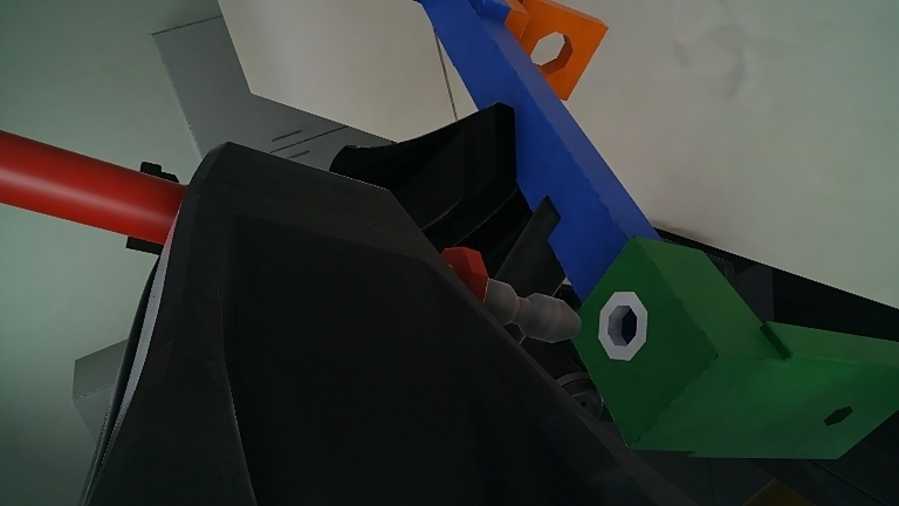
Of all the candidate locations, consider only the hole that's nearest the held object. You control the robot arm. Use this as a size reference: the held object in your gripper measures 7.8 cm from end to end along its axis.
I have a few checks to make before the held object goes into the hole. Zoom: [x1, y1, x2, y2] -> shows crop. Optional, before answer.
[400, 76, 830, 506]
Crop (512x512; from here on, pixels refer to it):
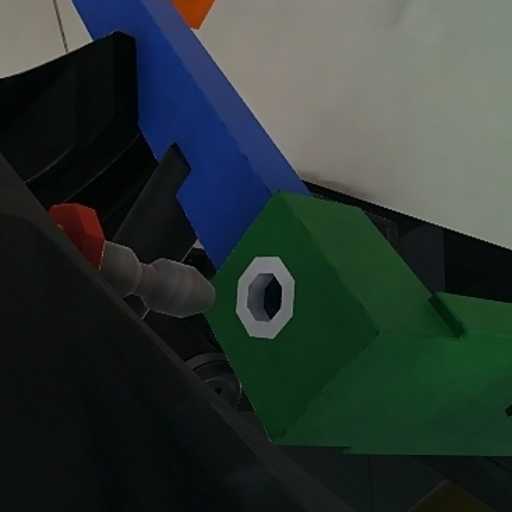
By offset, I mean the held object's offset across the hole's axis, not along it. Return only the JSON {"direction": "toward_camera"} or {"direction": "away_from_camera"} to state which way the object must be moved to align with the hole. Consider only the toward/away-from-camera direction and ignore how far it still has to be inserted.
{"direction": "away_from_camera"}
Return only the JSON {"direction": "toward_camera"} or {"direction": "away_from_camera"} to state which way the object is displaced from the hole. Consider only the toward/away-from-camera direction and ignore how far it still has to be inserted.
{"direction": "toward_camera"}
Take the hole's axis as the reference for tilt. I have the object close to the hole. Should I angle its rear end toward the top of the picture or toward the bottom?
Bottom
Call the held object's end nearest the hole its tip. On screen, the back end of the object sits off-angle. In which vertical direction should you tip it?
Down
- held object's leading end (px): [208, 298]
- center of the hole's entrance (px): [264, 297]
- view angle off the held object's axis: 51 degrees
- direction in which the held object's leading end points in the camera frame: [0.85, 0.26, 0.46]
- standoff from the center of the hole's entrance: 1.7 cm
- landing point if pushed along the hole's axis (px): [314, 312]
